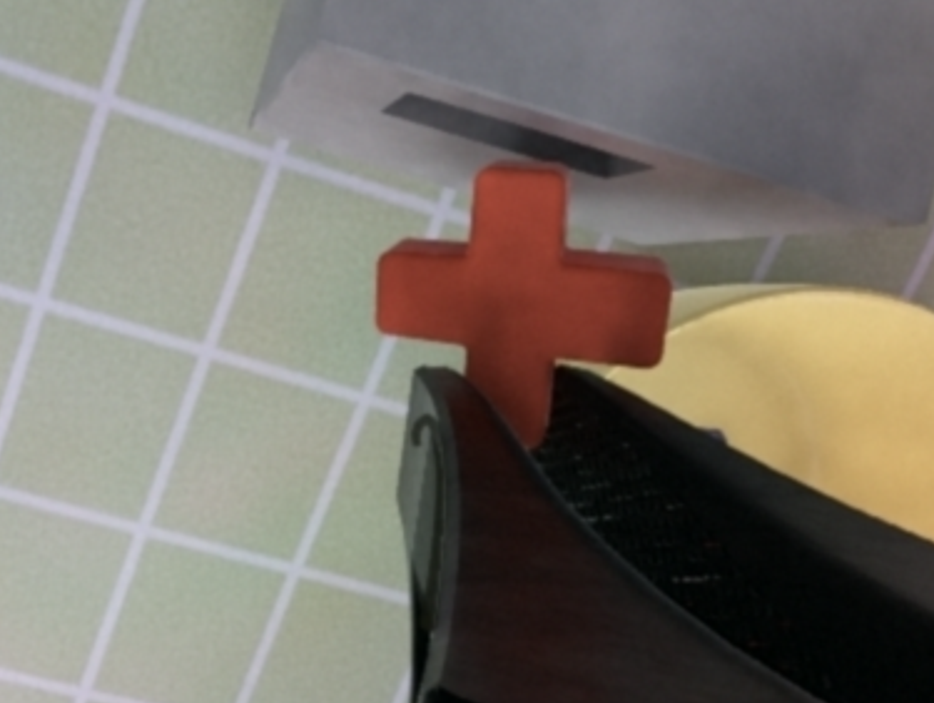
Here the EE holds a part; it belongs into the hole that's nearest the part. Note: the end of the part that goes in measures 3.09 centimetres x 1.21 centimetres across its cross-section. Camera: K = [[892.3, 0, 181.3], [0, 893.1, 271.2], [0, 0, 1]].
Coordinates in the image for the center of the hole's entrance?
(512, 138)
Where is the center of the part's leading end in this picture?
(524, 163)
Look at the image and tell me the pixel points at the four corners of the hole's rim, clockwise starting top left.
(378, 112), (408, 91), (661, 167), (604, 179)
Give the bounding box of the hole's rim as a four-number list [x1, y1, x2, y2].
[378, 91, 661, 179]
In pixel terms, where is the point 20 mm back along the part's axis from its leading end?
(512, 327)
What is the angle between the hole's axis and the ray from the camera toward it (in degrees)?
75 degrees
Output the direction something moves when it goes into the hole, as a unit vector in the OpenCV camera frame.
[0.27, -0.96, 0.03]
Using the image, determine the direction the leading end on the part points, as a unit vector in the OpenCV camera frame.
[-0.01, -0.98, -0.21]
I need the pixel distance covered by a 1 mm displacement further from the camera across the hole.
2.1
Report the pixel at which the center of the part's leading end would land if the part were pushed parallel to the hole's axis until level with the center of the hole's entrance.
(533, 132)
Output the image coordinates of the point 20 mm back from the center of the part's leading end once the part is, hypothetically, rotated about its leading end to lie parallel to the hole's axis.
(480, 326)
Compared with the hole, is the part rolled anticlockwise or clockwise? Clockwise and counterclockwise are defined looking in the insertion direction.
Anticlockwise
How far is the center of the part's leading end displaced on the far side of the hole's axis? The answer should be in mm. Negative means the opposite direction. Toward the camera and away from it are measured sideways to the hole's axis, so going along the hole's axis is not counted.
-5
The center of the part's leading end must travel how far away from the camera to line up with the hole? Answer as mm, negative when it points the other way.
5
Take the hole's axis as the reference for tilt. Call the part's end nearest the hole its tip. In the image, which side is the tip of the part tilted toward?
Left
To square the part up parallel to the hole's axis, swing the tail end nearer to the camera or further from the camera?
Nearer
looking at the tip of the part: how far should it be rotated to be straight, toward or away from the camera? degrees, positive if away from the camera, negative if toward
+18°
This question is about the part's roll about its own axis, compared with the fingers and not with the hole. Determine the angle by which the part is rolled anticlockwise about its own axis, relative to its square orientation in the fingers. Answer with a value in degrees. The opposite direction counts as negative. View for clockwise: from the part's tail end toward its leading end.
27
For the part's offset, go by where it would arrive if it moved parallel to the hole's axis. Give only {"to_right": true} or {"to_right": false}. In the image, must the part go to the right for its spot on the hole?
{"to_right": false}
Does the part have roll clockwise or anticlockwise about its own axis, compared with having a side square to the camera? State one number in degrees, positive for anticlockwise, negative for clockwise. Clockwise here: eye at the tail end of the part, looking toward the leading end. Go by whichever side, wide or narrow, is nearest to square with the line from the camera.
5
